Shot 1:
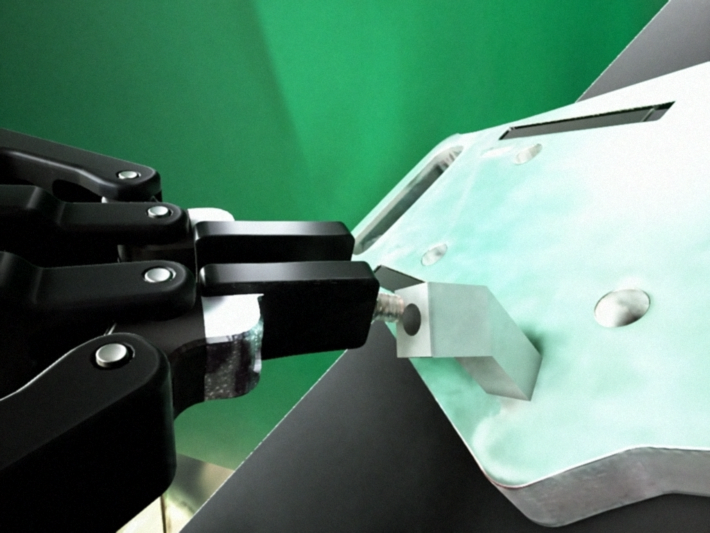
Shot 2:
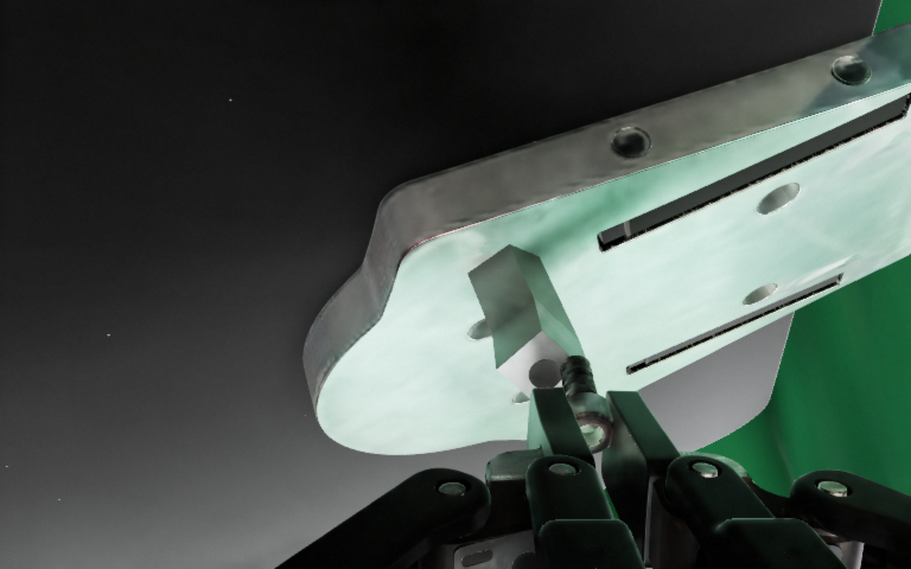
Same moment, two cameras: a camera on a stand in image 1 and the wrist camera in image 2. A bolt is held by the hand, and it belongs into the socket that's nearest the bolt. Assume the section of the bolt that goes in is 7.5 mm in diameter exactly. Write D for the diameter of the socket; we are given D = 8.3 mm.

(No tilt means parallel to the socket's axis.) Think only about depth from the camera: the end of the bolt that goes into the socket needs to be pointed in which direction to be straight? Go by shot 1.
Toward the camera

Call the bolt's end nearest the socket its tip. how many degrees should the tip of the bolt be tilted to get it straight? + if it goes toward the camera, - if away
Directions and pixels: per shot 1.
+6°

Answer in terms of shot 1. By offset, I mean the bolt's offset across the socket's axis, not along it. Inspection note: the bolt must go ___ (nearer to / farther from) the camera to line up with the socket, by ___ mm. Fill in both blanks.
Nearer to, 6.9 mm

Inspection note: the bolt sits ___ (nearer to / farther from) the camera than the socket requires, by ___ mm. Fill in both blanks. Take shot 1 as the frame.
Farther from, 6.9 mm

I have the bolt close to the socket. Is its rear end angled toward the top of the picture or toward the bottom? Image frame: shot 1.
Top

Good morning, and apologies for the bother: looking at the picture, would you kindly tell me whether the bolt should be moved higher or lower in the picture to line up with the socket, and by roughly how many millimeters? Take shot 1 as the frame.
Lower, by 2.7 mm

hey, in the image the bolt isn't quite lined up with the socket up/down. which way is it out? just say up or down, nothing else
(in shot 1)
up

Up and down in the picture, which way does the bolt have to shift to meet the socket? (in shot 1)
Down
